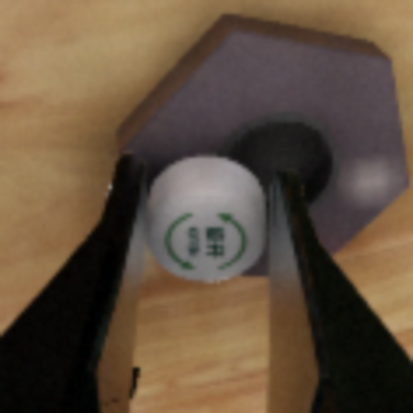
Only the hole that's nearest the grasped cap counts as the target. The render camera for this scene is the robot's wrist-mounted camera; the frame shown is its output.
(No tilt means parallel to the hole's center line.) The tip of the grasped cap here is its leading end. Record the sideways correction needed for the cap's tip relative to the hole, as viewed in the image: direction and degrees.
Left, 10.0°

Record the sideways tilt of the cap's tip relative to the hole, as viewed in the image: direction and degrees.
Right, 10.0°

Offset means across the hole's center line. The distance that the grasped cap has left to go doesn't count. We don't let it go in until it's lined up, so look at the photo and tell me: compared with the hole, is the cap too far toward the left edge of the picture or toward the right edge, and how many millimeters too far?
Toward the left edge, 20.3 mm

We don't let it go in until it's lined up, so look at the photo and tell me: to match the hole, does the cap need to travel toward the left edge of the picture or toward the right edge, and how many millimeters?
Toward the right edge, 20.3 mm
